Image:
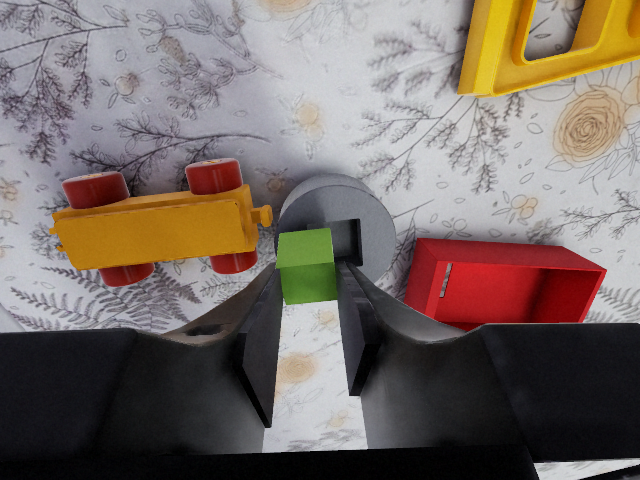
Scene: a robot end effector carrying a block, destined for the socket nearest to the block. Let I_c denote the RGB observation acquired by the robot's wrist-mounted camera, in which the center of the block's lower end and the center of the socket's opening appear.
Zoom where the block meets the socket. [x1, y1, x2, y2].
[200, 90, 420, 310]
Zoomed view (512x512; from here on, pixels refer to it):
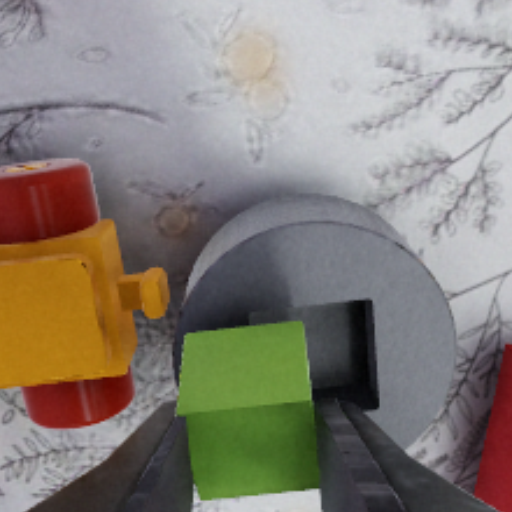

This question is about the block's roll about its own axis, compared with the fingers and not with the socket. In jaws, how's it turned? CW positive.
-7°

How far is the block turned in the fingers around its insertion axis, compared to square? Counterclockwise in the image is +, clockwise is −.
7°

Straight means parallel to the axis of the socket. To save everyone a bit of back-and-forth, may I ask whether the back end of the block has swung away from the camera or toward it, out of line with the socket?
Away

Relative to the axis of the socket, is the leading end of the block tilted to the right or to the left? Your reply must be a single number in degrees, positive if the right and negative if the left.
1

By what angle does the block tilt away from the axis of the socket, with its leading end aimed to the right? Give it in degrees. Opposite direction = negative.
1

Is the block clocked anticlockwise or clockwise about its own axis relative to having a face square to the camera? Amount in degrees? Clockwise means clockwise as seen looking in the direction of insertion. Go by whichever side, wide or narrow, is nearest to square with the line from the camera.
anticlockwise, 7 deg

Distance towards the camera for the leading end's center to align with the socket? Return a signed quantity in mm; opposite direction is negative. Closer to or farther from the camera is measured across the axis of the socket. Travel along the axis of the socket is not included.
-1.6

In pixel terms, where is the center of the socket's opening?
[315, 362]

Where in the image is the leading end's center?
[251, 370]

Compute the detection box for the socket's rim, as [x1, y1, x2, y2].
[247, 298, 379, 423]

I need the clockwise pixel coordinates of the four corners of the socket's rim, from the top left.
[247, 312], [372, 298], [379, 409], [262, 423]

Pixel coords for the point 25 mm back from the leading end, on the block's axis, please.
[252, 454]

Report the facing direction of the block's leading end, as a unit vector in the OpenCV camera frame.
[-0.04, -0.62, 0.78]

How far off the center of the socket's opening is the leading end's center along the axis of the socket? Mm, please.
4.4 mm

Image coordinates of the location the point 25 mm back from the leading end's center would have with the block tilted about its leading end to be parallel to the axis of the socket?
[251, 425]

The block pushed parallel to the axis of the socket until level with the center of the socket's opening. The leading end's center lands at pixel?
[251, 362]
